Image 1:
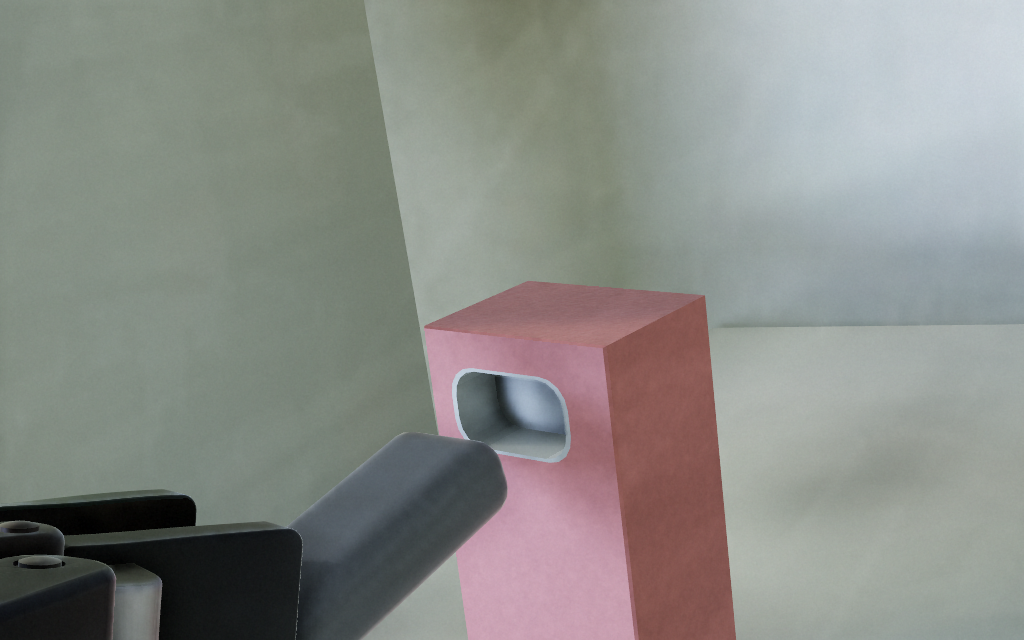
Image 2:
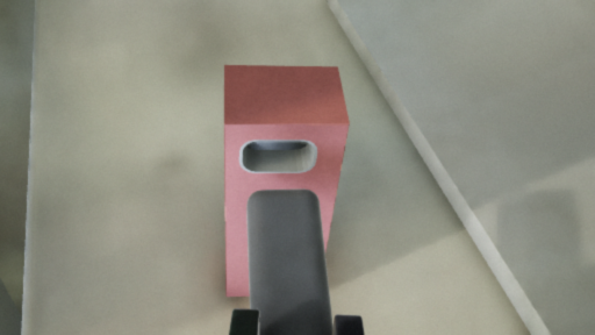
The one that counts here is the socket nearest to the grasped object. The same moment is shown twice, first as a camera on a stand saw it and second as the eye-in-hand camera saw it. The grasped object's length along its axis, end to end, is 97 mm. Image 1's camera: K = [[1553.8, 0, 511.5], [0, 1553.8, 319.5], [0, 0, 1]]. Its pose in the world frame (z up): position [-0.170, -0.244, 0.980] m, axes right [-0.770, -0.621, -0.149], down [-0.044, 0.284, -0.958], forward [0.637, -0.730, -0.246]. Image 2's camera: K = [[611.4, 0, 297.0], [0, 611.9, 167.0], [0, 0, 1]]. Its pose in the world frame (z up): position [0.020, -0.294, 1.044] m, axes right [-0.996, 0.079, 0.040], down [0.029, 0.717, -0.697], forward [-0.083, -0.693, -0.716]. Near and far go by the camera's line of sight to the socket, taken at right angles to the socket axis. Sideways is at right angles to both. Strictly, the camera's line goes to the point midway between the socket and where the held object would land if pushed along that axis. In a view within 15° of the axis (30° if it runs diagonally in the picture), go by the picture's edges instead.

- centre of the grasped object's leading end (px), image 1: (462, 459)
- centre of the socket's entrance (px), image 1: (509, 414)
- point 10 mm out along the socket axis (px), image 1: (474, 433)
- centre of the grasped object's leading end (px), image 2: (282, 194)
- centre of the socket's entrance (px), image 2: (278, 156)
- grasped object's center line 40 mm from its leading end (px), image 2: (290, 309)
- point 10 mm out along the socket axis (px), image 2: (280, 177)
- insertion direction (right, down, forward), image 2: [-0.08, -0.72, 0.69]
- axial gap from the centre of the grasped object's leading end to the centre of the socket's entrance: 14.7 mm
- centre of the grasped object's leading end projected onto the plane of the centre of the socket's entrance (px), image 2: (279, 163)
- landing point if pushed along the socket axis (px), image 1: (514, 431)

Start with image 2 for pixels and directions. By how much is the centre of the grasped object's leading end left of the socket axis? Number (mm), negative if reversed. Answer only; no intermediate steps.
-0.2

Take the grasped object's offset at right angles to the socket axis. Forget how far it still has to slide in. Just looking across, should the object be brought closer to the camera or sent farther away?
closer

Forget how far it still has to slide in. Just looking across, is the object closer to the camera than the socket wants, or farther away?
farther away

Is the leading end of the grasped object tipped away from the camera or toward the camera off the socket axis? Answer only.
toward

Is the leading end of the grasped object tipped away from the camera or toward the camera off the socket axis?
toward

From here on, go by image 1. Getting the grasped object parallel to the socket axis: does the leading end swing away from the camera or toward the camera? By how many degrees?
away, 5°

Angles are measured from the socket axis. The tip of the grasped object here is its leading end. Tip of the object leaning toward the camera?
Yes

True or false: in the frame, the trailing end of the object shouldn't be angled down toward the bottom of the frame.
True

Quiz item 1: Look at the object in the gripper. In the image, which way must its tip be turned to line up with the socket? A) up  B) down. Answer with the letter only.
B
